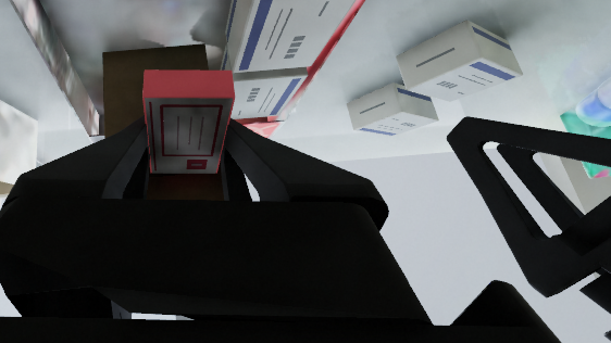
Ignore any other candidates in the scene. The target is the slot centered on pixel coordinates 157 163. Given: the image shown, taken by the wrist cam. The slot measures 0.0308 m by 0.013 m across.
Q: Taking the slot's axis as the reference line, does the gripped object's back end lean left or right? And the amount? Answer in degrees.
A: Right, 1 degree
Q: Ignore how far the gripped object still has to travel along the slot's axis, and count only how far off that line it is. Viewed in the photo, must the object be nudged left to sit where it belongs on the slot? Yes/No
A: Yes
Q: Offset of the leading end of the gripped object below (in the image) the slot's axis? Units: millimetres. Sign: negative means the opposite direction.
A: 0.5
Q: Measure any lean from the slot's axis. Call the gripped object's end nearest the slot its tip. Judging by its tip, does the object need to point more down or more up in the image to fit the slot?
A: up
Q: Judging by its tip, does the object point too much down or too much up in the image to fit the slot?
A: down
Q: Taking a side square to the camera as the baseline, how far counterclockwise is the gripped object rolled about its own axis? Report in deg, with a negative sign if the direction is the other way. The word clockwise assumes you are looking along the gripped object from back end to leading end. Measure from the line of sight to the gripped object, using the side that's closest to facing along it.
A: 4
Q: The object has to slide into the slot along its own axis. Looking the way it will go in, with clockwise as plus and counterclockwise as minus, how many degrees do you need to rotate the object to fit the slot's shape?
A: -5°
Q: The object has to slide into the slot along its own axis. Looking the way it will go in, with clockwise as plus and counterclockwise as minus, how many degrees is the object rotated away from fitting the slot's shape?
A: +5°
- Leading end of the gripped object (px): x=183, y=161
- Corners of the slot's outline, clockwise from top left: x=124, y=153, x=188, y=147, x=191, y=173, x=125, y=179
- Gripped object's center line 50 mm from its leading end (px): x=188, y=88
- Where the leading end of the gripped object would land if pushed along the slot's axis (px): x=183, y=164
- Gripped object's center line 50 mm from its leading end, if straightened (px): x=185, y=121
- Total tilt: 14 degrees
